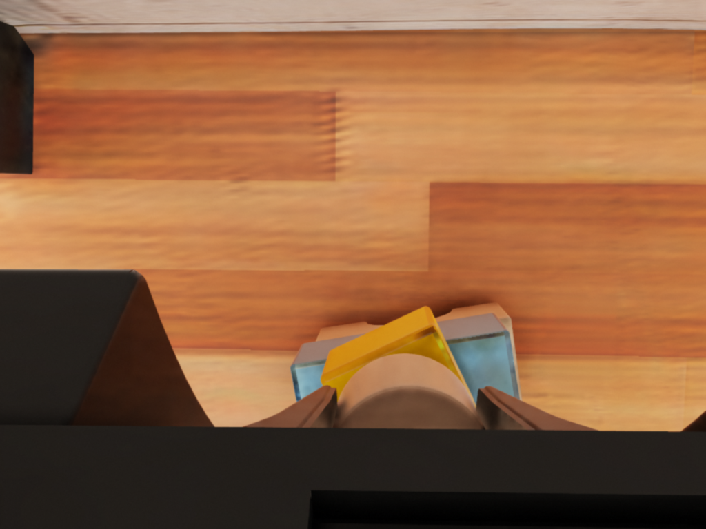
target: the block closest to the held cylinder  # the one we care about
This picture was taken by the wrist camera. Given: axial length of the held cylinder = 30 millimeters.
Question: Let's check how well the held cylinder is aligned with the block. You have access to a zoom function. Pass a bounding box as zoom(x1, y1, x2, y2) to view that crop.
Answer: zoom(250, 169, 610, 529)
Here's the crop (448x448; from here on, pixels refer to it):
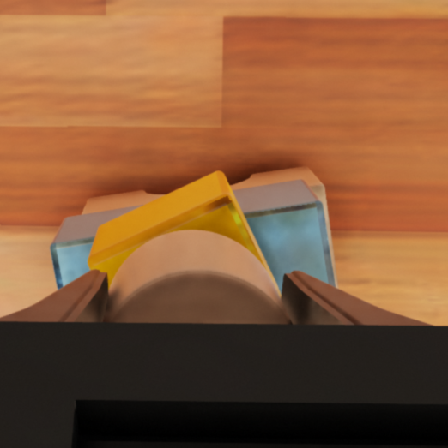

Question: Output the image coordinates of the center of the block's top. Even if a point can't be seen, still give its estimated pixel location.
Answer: (190,296)

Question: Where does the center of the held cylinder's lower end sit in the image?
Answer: (191,314)

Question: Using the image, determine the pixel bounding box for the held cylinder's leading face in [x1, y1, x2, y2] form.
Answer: [105, 229, 278, 398]

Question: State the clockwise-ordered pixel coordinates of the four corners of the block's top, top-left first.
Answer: (83,261), (229,193), (297,332), (152,397)

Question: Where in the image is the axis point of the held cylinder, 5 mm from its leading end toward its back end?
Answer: (192,322)

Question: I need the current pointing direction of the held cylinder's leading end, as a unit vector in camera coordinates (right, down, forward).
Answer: [0.04, -0.07, 1.00]

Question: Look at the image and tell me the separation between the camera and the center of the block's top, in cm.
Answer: 18.4 cm

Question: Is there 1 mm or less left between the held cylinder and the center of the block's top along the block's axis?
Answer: No

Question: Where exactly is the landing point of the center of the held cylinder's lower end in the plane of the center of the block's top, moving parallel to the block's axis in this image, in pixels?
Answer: (189,284)

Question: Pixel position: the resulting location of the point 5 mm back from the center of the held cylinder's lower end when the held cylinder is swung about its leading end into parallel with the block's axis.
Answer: (192,323)

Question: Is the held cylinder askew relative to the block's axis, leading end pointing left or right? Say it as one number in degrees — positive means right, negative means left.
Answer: 0

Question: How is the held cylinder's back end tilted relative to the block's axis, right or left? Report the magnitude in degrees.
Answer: 0 deg

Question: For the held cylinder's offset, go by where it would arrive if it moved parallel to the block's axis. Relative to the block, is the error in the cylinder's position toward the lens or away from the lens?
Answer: Toward the lens

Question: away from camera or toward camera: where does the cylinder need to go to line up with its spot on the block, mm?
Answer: away from camera, 2.3 mm

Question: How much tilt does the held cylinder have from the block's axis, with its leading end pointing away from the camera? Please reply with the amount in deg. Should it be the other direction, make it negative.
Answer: 2

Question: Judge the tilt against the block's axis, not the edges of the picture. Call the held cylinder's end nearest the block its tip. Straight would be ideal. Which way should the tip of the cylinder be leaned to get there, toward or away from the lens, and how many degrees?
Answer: Toward the lens, 2°
